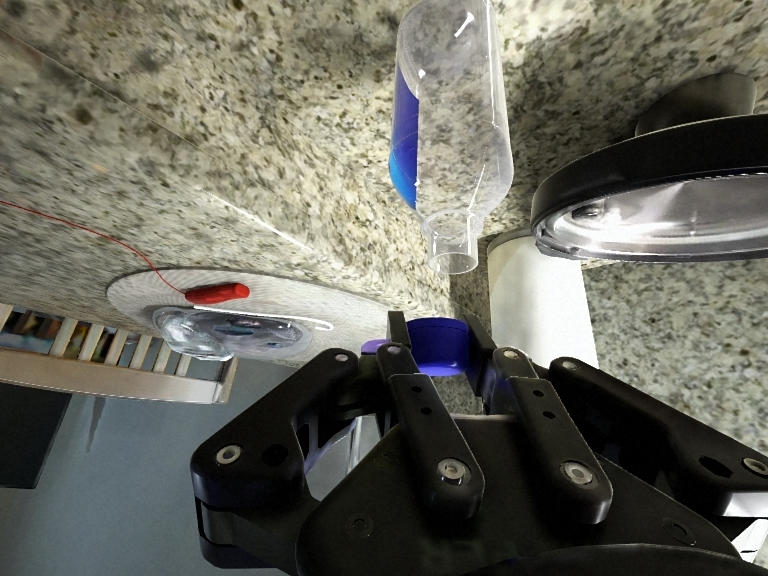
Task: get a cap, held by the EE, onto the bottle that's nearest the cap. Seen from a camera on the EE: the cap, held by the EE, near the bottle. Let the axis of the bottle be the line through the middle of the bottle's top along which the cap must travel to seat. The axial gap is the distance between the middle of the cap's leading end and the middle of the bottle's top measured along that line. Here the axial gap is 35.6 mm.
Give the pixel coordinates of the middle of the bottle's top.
(452, 263)
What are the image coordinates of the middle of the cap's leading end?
(433, 327)
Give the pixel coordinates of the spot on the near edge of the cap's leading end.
(432, 316)
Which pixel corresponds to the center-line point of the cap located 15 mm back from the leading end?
(434, 360)
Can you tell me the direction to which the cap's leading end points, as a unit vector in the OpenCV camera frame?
[0.03, -0.92, 0.38]
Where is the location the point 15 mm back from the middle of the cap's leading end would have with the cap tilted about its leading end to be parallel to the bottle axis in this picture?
(433, 360)
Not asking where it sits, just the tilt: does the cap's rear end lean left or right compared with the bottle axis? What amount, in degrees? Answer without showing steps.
Right, 2°
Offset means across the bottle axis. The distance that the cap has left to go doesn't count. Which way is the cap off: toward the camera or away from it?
Toward the camera, 7 mm.
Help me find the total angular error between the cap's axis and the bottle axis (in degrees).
2°
